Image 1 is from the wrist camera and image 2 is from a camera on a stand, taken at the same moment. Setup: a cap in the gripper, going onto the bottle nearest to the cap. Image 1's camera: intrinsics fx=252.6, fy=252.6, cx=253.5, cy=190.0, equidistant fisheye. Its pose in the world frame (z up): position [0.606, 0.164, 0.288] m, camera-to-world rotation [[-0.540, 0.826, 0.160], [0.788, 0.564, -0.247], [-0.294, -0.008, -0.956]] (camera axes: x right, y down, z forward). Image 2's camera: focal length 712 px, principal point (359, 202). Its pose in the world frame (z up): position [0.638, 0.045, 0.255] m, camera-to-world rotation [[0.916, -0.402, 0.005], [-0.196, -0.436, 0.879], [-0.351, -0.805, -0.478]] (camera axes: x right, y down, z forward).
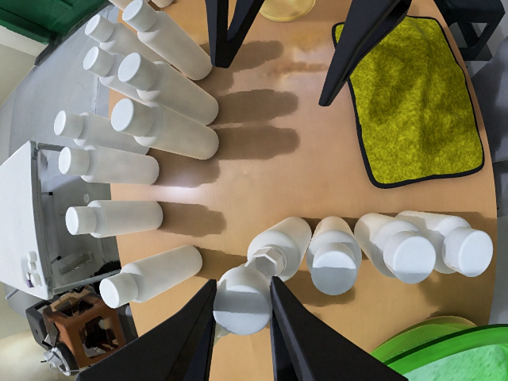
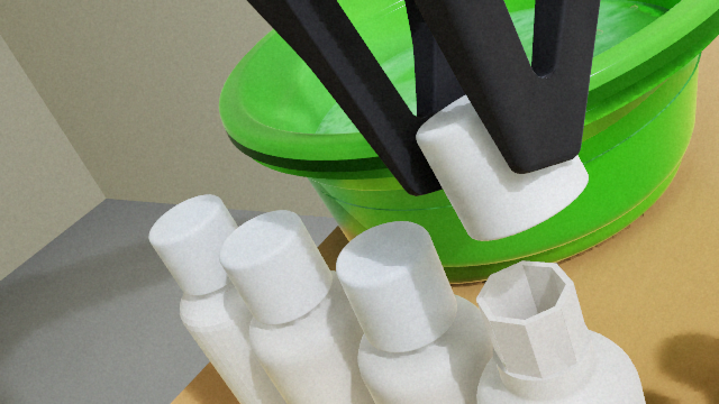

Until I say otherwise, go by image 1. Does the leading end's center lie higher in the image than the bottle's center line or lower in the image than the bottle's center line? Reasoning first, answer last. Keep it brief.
Leading end at (243, 289), bottle at (261, 270)
Gap along the axis ≈ 19.4 mm
Pushed straight on, it lands at (255, 277)
Its miss has a component of 7.6 px toward the bottom of the picture
Scale that way ≈ 1.68 px/mm
Offset = 7.6 / 1.68 = 4.5 mm
=> Lower

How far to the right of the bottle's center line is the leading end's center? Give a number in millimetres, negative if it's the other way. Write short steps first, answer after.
Leading end at (243, 289), bottle at (261, 270)
Gap along the axis ≈ 19.4 mm
Pushed straight on, it lands at (255, 277)
Its miss has a component of 6.3 px to the left
Scale that way ≈ 1.74 px/mm
Offset = 6.3 / 1.74 = 3.6 mm
=> -3.6

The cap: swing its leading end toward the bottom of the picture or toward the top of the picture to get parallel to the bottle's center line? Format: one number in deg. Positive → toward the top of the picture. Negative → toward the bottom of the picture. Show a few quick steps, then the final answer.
Leading end at (243, 289)
20 mm back along its center line: (242, 309)
If it were straight, that would be at (227, 305)
The difference has a component of 2.4 px toward the bottom of the picture
At about 2.08 px/mm, that's 2.4 / 2.08 = 1.2 mm
Its back end leans asin(1.2 / 20) = 3° that way, so its leading end points toward the top of the picture
=> -3

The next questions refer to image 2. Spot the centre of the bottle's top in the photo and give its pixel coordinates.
(523, 291)

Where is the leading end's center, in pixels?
(527, 205)

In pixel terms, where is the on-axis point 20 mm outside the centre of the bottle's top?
(498, 213)

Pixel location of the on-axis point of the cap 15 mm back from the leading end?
(490, 138)

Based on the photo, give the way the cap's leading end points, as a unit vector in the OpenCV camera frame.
[0.51, 0.84, 0.20]

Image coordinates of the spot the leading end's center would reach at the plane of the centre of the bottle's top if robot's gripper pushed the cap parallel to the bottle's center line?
(549, 281)

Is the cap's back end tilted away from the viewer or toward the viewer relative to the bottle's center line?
Away

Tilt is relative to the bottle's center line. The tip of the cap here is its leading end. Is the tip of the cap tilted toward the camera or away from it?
toward
